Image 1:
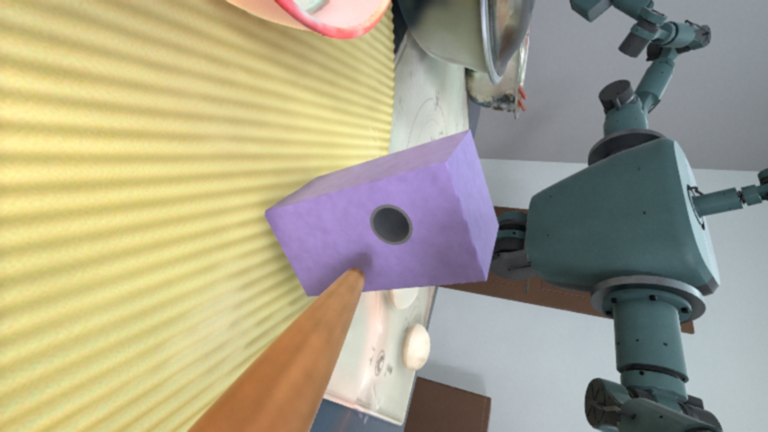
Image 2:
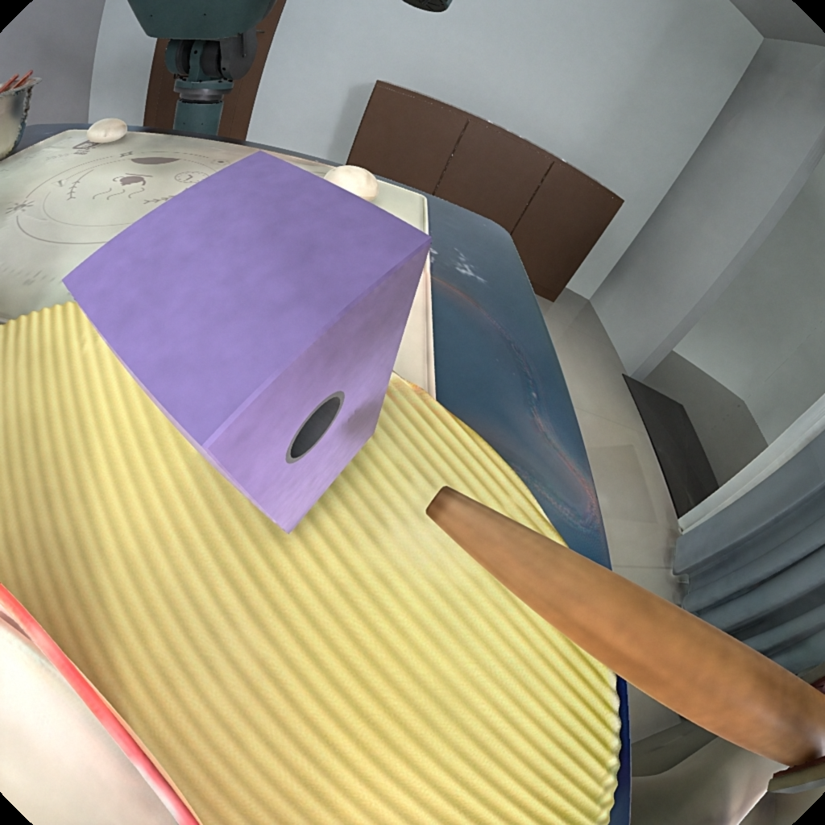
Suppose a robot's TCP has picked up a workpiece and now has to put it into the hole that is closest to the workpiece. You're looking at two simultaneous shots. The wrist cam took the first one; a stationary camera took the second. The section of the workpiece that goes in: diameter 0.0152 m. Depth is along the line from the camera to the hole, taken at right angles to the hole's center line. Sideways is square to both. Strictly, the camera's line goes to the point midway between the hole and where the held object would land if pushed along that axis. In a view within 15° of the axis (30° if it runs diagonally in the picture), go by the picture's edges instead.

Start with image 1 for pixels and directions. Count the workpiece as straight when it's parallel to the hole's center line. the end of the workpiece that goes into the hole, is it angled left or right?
left
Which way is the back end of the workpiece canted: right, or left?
It's canted right.
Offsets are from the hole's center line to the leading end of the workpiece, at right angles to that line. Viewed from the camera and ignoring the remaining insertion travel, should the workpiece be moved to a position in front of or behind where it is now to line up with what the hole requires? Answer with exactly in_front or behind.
in_front
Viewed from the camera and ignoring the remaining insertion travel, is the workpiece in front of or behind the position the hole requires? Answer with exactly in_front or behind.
behind
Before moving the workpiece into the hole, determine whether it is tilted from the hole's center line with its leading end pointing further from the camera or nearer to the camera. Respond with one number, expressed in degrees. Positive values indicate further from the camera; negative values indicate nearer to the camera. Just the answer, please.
7
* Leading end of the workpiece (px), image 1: (356, 276)
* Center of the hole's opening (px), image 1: (390, 225)
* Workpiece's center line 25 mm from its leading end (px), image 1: (328, 319)
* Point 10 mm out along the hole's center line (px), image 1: (382, 236)
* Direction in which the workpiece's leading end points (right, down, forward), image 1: [0.28, -0.38, 0.88]
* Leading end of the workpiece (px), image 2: (434, 498)
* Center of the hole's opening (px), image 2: (316, 427)
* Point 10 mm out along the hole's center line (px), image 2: (351, 455)
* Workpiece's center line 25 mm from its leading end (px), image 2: (522, 560)
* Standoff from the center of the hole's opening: 30.1 mm
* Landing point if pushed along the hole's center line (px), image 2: (330, 419)
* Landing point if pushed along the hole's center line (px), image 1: (385, 237)
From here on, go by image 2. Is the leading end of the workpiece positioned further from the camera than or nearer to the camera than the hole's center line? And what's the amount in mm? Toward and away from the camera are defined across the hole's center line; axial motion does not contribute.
6.0 mm further
